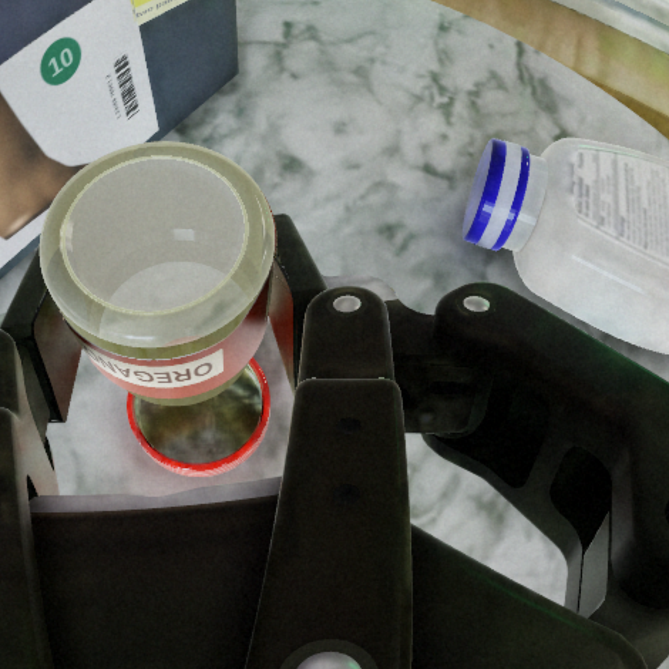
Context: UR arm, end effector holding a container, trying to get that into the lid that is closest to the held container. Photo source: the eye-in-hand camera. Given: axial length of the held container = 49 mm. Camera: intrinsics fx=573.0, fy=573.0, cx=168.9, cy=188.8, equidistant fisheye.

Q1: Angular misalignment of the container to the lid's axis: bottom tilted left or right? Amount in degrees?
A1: 1° left

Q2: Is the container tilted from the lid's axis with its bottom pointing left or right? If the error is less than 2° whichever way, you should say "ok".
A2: ok

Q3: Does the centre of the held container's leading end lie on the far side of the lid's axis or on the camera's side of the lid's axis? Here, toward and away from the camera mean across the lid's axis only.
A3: Far side

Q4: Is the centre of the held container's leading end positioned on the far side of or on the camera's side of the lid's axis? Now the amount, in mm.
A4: 9.1 mm to the far side

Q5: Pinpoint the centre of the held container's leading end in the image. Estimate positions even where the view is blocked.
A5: (176, 330)

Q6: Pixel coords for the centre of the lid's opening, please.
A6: (197, 400)

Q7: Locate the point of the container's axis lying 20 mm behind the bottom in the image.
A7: (168, 296)

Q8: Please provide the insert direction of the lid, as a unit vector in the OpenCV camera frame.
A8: [0.13, 0.59, 0.80]

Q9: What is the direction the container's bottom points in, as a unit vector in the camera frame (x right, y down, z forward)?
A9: [0.10, 0.59, 0.80]

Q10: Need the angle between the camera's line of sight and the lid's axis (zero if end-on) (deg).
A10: 16

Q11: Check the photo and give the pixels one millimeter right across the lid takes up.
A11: 3.3

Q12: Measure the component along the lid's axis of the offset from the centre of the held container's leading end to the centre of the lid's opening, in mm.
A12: 35.4

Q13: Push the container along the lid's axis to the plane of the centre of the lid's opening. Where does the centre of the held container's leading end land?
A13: (190, 373)
